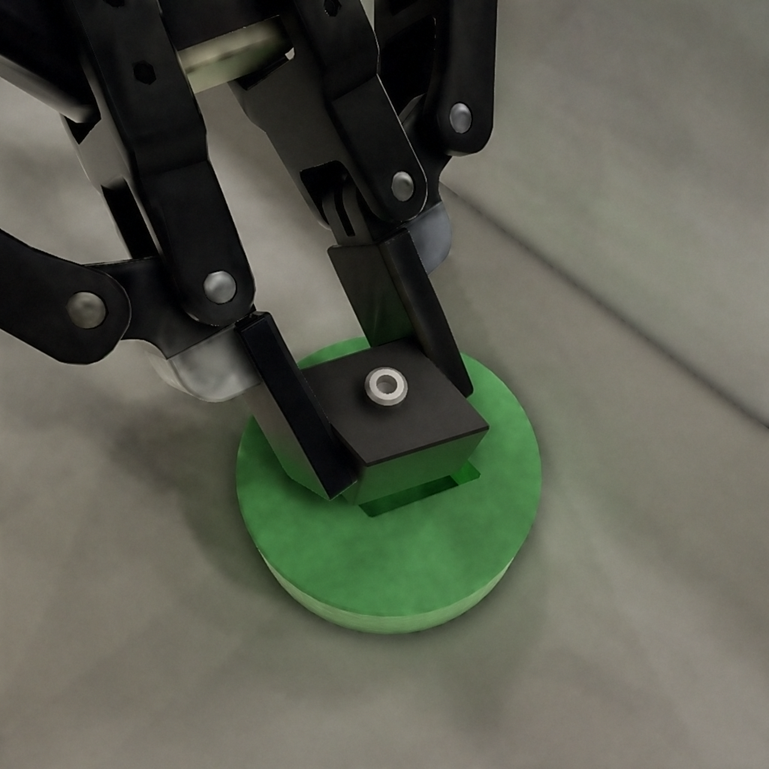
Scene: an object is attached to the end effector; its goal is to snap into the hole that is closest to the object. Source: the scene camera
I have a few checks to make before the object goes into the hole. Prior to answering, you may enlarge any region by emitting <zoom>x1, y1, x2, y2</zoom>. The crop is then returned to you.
<zoom>80, 280, 510, 710</zoom>
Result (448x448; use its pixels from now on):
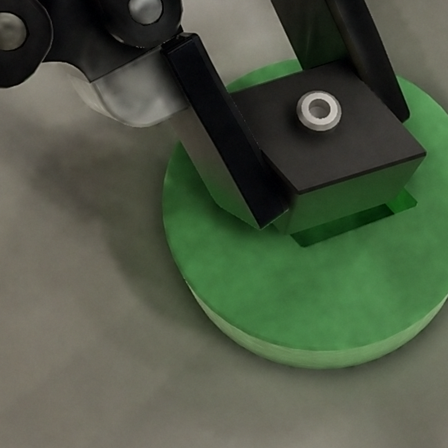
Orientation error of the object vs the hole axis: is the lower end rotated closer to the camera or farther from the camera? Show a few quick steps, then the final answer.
Lower end at (304, 176)
20 mm back along its center line: (317, 136)
If it were straight, that would be at (302, 130)
The difference has a component of 5.9 px closer to the camera
At about 4.72 px/mm, that's 5.9 / 4.72 = 1.3 mm
Its tail end leans asin(1.3 / 20) = 4° that way, so its lower end points farther from the camera
Final answer: farther
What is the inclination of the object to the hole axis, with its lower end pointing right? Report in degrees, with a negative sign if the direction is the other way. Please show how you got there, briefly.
Lower end at (304, 176)
20 mm back along its center line: (317, 136)
If it were straight, that would be at (302, 130)
The difference has a component of 14.8 px right
At about 5.38 px/mm, that's 14.8 / 5.38 = 2.8 mm
Its tail end leans asin(2.8 / 20) = 8° that way, so its lower end points left
Final answer: -8
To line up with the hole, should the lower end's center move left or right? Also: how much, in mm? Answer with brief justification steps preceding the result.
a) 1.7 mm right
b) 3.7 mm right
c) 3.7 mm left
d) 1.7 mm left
Lower end at (304, 176), hole at (321, 184)
Gap along the axis ≈ 9.6 mm
Pushed straight in, it lands at (305, 194)
Its miss has a component of 16.5 px left
Scale that way ≈ 4.44 px/mm
Offset = 16.5 / 4.44 = 3.7 mm
Final answer: b
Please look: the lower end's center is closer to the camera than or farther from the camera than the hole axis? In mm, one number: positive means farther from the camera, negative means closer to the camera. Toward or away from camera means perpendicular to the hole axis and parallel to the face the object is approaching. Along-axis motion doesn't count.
-2.4
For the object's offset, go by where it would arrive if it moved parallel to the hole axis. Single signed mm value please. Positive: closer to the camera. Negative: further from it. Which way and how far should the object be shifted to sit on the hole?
-2.4
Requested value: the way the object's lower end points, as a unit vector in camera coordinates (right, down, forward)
[-0.14, 0.46, 0.88]
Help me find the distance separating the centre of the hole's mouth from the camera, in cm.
15.1 cm
